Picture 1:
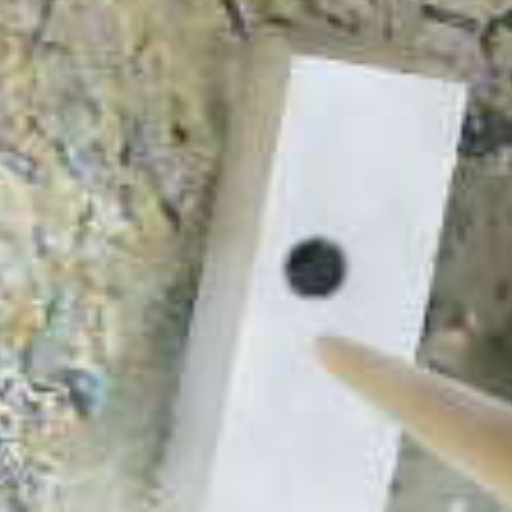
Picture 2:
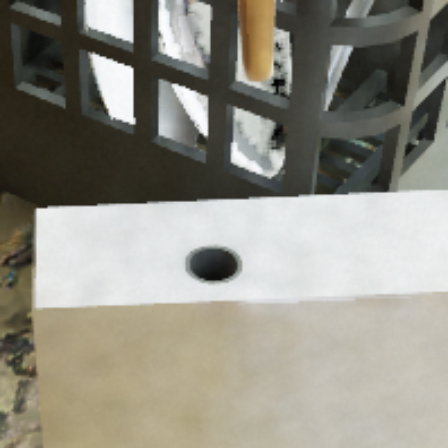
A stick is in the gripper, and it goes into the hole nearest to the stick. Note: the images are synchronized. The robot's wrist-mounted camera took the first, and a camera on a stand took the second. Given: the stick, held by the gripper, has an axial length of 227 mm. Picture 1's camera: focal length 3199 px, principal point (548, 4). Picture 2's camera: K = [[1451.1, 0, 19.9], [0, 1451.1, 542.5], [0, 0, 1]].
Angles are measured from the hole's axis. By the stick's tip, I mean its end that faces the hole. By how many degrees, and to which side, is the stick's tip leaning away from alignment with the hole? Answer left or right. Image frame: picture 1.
2 degrees, left
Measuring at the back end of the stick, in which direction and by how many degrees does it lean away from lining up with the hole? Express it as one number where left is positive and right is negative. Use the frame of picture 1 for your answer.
-2°
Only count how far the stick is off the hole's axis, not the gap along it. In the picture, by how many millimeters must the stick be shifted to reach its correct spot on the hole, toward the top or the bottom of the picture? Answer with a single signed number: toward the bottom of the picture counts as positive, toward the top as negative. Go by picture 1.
-3.1 mm
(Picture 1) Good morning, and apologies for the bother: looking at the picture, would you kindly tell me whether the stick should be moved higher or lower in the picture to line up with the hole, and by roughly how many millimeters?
Higher, by 3.1 mm
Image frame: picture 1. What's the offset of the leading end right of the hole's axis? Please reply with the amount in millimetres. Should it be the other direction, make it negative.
-2.7
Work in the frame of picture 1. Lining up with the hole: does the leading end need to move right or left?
right
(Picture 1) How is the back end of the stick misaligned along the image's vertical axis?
Tilted up
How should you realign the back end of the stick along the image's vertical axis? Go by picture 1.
Tilt it down
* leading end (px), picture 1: (327, 347)
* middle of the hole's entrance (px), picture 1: (315, 268)
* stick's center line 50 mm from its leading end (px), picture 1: (435, 413)
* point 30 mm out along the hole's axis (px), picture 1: (357, 318)
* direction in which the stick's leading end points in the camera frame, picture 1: [-0.24, 0.00, 0.97]
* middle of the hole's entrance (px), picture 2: (213, 264)
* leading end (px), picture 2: (258, 73)
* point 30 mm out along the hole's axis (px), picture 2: (223, 49)
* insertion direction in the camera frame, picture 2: [0.07, 0.62, 0.78]
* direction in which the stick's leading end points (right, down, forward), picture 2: [0.15, 0.63, 0.76]
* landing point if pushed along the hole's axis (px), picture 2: (244, 274)
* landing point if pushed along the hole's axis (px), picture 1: (290, 299)
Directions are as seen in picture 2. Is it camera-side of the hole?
Yes.
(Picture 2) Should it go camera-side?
No.
